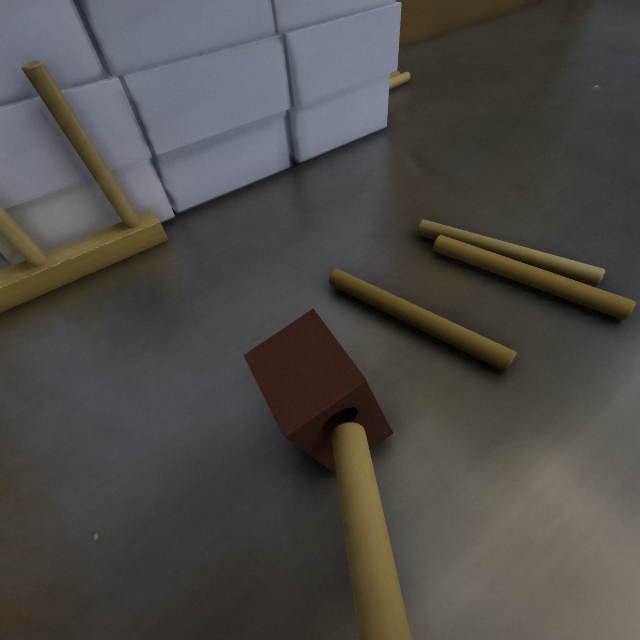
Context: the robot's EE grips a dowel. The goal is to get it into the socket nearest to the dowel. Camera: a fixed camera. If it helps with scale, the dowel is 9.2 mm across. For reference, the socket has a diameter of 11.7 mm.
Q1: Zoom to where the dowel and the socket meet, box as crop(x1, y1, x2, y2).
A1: crop(250, 360, 470, 580)
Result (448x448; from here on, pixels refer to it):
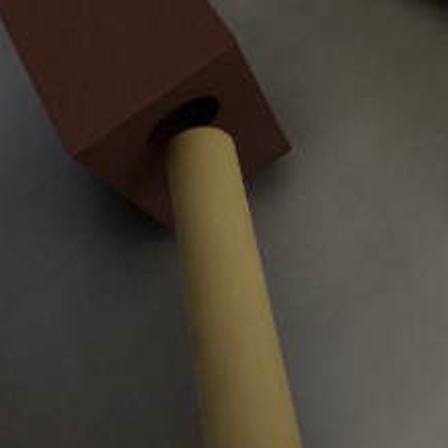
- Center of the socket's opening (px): (183, 125)
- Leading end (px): (198, 145)
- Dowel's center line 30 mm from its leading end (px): (245, 401)
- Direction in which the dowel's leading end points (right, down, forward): [-0.10, -0.62, 0.78]
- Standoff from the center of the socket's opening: 3.6 mm
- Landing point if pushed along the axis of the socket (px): (185, 123)

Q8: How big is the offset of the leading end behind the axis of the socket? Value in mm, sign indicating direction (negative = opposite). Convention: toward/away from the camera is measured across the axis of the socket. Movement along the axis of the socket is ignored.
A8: 0.0

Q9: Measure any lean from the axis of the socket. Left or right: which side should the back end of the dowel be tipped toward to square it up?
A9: Right

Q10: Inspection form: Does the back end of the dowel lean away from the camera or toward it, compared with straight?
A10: The back end leans 14.8° toward the camera.

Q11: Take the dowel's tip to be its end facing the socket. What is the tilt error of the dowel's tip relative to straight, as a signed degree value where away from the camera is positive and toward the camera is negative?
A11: +14.8°
